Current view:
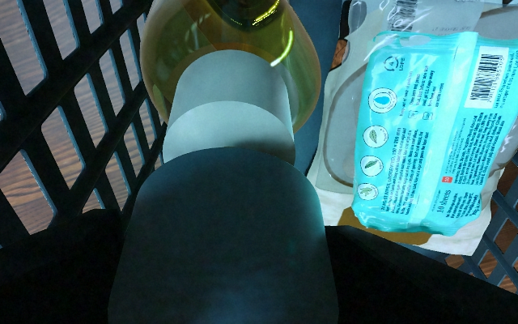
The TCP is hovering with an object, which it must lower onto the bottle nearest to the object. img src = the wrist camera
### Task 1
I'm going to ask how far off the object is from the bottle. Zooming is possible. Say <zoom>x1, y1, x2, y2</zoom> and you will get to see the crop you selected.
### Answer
<zoom>70, 4, 390, 324</zoom>
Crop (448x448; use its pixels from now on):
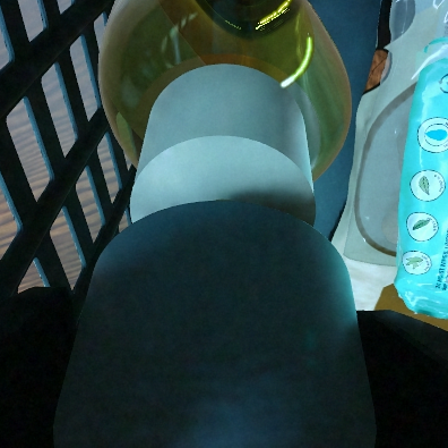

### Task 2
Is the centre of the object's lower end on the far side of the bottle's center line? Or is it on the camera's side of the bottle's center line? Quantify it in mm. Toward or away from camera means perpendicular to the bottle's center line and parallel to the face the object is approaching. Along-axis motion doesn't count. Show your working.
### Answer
Leading end at (223, 300), bottle at (224, 220)
Gap along the axis ≈ 13.0 mm
Pushed straight on, it lands at (225, 236)
Its miss has a component of 15.5 px away from the camera
Scale that way ≈ 5.08 px/mm
Offset = 15.5 / 5.08 = 3.1 mm
Answer: 3.1 mm to the far side

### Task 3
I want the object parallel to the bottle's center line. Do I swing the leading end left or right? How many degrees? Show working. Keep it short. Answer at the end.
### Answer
Leading end at (223, 300)
10 mm back along its center line: (220, 364)
If it were straight, that would be at (221, 364)
The difference has a component of 0.3 px left
At about 8.45 px/mm, that's 0.3 / 8.45 = 0.0 mm
Its tail end leans asin(0.0 / 10) = 0° that way
Answer: 0°
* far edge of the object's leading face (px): (220, 374)
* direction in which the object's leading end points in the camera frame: [-0.03, -0.64, 0.76]
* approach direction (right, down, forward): [-0.04, -0.64, 0.77]
